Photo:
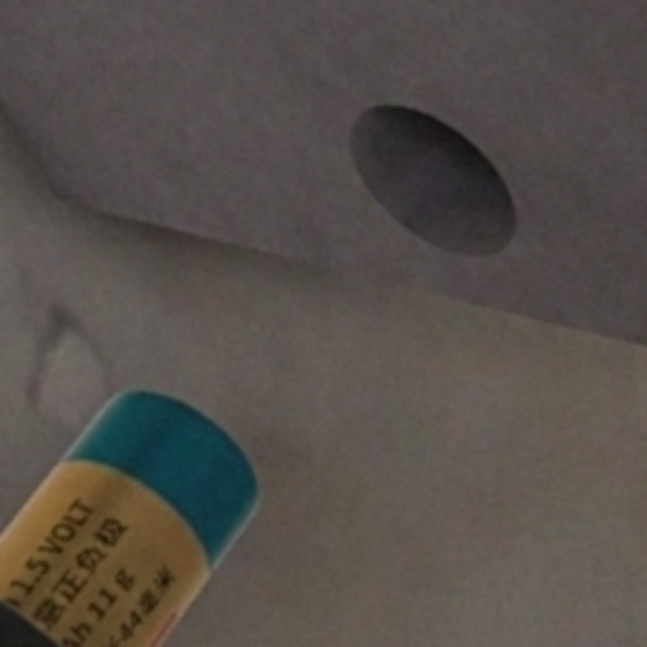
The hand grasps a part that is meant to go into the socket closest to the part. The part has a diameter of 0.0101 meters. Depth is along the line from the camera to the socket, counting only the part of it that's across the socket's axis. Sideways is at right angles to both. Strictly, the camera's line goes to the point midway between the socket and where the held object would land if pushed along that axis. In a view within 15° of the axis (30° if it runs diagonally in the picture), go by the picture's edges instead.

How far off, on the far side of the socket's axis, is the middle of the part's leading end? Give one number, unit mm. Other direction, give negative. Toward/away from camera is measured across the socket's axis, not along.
-2.4
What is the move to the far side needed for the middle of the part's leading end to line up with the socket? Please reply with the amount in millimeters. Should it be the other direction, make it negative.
2.4
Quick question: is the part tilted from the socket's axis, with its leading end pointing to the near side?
no
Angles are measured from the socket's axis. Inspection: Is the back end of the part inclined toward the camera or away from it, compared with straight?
The back end is inclined 5° toward the camera.
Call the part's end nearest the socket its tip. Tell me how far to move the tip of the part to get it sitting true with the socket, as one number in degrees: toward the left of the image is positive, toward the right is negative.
-3°
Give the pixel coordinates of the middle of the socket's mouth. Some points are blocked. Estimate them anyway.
[431, 182]
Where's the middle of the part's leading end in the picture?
[189, 446]
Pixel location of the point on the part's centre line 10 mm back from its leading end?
[89, 579]
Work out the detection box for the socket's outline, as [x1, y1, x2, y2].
[350, 105, 516, 256]
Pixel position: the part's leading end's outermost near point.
[219, 410]
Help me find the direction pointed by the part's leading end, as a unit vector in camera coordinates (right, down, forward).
[0.50, -0.67, 0.55]
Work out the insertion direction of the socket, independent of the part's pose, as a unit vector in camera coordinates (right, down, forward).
[0.57, -0.67, 0.47]
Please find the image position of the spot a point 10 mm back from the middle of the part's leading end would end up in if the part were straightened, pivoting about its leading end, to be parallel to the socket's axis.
[77, 578]
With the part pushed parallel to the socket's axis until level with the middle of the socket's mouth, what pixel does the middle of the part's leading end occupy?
[435, 156]
